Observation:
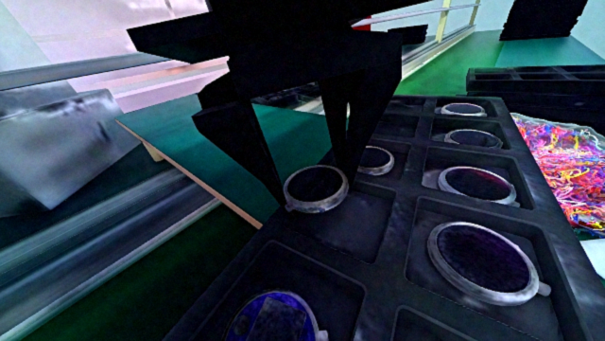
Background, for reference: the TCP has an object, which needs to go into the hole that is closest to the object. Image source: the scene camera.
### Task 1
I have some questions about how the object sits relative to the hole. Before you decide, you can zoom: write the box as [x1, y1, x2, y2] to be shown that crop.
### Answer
[160, 31, 470, 341]
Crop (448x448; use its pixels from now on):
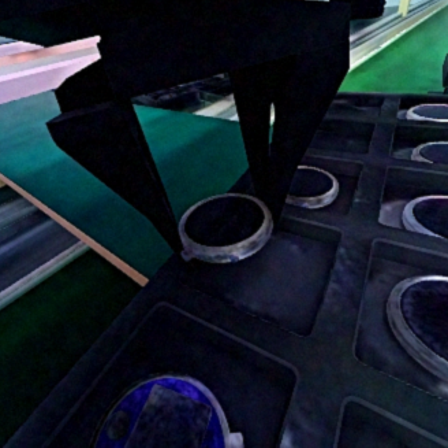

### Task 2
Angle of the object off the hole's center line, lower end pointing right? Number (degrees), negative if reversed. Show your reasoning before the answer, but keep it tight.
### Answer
Lower end at (225, 230)
10 mm back along its center line: (222, 214)
If it were straight, that would be at (224, 215)
The difference has a component of 1.7 px left
At about 2.11 px/mm, that's 1.7 / 2.11 = 0.8 mm
Its upper end leans asin(0.8 / 10) = 5° that way, so its lower end points right
=> 5

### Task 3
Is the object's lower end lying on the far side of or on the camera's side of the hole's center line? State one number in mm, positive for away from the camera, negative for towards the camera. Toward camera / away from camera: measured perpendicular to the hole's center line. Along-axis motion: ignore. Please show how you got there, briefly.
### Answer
Lower end at (225, 230), hole at (264, 253)
Gap along the axis ≈ 11.0 mm
Pushed straight in, it lands at (227, 246)
Its miss has a component of 8.1 px away from the camera
Scale that way ≈ 1.45 px/mm
Offset = 8.1 / 1.45 = 5.6 mm
=> 5.6

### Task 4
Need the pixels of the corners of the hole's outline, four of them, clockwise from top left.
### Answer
(236, 203), (344, 229), (310, 340), (175, 280)

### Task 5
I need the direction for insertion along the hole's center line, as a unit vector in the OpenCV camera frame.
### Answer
[0.12, 0.81, 0.58]

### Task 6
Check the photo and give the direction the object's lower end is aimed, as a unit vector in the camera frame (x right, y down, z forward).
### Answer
[0.20, 0.81, 0.55]
